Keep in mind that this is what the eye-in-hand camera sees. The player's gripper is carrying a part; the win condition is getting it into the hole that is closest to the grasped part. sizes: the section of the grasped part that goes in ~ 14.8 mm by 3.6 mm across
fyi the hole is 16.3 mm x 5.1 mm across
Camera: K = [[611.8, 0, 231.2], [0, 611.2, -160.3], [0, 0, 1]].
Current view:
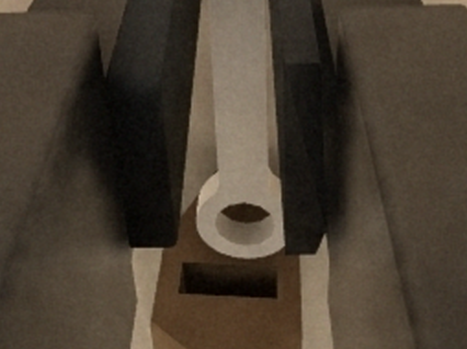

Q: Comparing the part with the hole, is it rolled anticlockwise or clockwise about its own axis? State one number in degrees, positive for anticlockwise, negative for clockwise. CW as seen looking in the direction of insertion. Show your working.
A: Across its leading end, its midline runs from (218, 246) to (274, 247)
Matched to the hole, that would run from (218, 245) to (274, 248)
So it's rolled about 1° anticlockwise
Answer: 1
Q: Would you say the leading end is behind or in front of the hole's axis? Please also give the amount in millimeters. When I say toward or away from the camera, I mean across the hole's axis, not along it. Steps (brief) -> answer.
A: Leading end at (246, 246), hole at (228, 279)
Gap along the axis ≈ 10.9 mm
Pushed straight in, it lands at (248, 290)
Its miss has a component of 12.2 px toward the viewer
Scale that way ≈ 6.36 px/mm
Offset = 12.2 / 6.36 = 1.9 mm
Answer: In front, 1.9 mm
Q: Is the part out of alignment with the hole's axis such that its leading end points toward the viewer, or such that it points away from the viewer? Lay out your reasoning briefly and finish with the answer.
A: If it were straight, the part would be seen about 34° from end-on
It's seen about 35° from end-on
Its rear end leans 35 - 34 = 1° away from the viewer, so its leading end points toward the viewer
Answer: Toward
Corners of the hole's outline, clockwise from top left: (182, 262), (277, 266), (277, 298), (178, 293)
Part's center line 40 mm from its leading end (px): (237, 40)
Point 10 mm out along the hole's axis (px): (226, 239)
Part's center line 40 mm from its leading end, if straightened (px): (239, 46)
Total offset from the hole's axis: 3.7 mm
